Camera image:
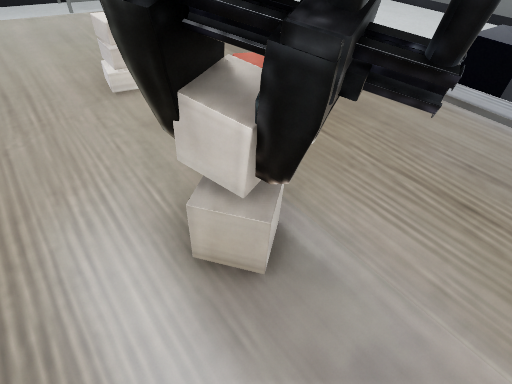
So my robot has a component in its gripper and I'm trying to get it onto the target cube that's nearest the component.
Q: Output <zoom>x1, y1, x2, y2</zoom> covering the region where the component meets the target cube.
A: <zoom>110, 40, 360, 290</zoom>
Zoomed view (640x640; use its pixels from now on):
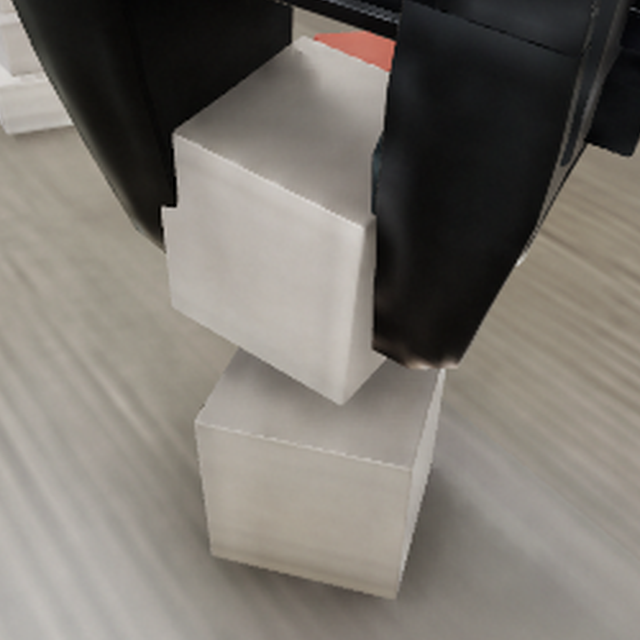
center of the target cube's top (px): (332,372)
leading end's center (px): (316,299)
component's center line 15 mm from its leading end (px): (322,213)
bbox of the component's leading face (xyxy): [170, 211, 451, 408]
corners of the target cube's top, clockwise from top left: (267,295), (452,331), (413,469), (191,421)
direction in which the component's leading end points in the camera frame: [-0.11, 0.65, 0.75]
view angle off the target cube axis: 49°
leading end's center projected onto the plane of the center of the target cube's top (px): (316,326)
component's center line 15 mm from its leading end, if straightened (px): (317,204)

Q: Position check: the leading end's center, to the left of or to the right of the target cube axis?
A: left

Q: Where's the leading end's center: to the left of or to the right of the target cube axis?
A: left

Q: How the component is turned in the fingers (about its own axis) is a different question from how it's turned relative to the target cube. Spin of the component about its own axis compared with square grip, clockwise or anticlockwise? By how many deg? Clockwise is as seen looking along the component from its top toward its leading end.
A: 7° clockwise

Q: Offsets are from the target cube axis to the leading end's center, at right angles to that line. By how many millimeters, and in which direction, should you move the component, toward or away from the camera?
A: 10.3 mm toward the camera

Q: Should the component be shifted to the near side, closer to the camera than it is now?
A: Yes

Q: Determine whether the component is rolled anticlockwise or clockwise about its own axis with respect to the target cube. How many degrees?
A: 19° clockwise

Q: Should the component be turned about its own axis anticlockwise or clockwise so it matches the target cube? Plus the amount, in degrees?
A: 19° anticlockwise

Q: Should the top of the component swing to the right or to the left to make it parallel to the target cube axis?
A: left

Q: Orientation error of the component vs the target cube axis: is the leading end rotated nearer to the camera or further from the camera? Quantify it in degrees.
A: 7° further

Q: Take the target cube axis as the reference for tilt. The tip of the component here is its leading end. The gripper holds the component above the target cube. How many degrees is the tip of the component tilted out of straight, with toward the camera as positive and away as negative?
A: -7°
